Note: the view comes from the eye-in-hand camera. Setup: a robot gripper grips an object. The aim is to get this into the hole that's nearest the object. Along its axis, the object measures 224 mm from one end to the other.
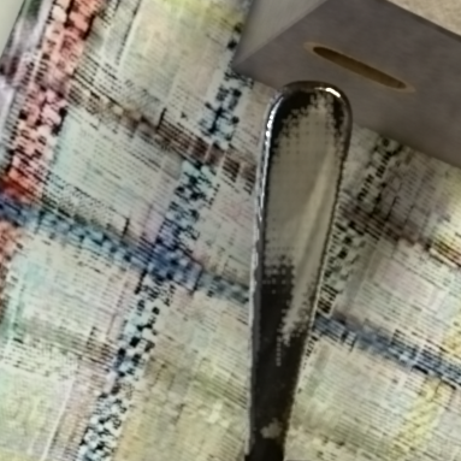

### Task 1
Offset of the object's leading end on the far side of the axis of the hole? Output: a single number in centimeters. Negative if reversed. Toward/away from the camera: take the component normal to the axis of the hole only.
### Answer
0.22

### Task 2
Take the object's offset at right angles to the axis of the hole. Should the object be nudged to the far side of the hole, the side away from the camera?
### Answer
No

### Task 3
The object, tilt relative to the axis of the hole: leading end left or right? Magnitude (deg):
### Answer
Left, 14°

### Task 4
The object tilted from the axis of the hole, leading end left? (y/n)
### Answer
Yes

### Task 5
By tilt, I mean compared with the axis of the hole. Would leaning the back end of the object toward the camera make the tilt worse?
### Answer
No

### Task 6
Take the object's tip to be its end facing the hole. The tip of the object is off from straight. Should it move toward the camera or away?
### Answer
away

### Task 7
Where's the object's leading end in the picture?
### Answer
x=313, y=80

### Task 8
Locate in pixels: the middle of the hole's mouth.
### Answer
x=359, y=68

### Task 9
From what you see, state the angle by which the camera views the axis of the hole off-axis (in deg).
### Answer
73°

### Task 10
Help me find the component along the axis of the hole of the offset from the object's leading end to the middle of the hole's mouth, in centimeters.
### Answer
0.40 cm

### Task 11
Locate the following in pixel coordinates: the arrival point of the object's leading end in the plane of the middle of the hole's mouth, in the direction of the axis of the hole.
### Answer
x=321, y=59

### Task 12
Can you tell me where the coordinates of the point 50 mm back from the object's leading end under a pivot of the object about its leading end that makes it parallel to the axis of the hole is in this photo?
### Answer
x=225, y=315

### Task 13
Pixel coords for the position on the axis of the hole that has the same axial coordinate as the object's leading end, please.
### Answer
x=351, y=89
